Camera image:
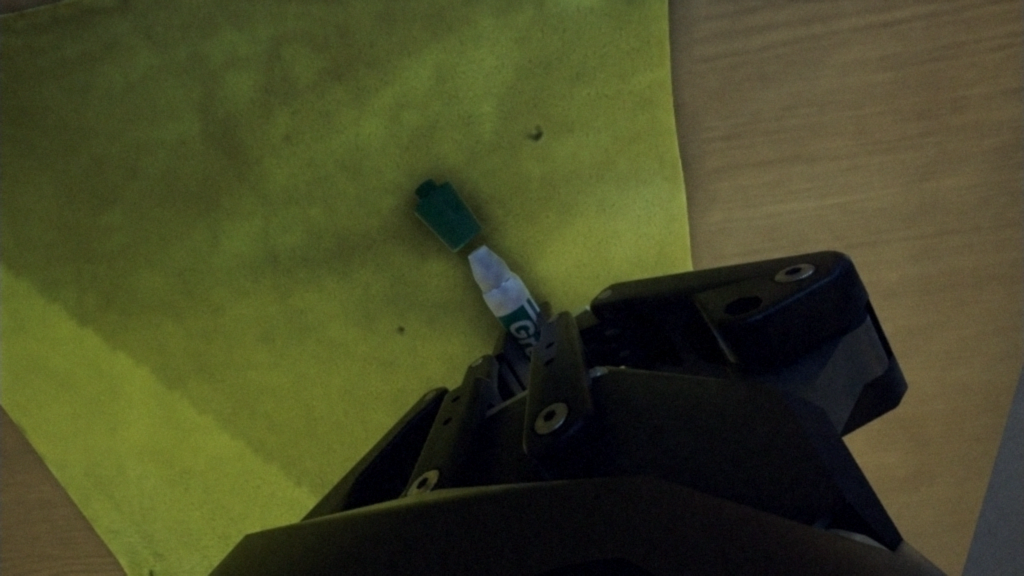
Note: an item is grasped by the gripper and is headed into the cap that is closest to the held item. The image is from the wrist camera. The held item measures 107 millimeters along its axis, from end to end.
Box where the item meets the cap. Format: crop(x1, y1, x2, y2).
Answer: crop(430, 200, 590, 360)
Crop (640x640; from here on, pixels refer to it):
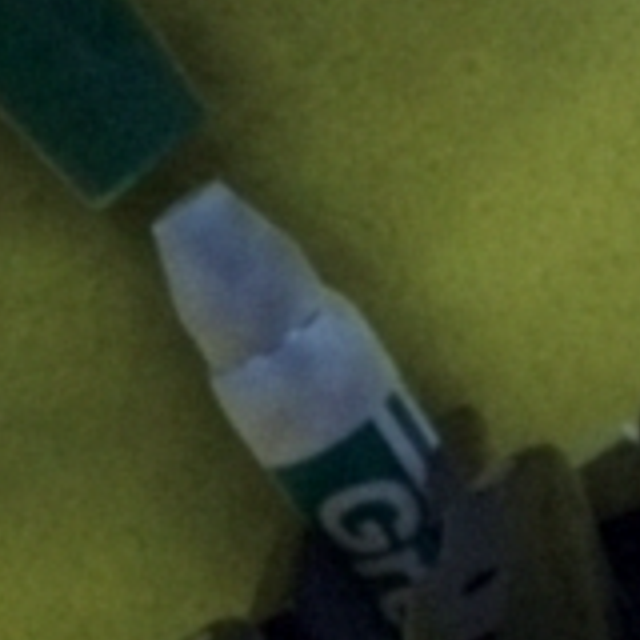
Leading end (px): [183, 201]
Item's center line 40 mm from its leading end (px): [387, 501]
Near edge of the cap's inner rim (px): [156, 163]
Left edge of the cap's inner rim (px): [101, 208]
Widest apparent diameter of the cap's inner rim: 141 px
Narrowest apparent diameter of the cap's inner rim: 2 px
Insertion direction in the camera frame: [-0.63, -0.75, -0.21]
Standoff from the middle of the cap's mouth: 4.7 mm
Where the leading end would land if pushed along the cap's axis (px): [153, 165]

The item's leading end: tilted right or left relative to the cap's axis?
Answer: Right

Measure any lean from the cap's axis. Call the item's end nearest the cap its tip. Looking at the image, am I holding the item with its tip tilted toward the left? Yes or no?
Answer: No

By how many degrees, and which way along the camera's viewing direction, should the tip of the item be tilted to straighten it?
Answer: 4.0° away from the camera

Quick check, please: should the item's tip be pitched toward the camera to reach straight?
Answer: No
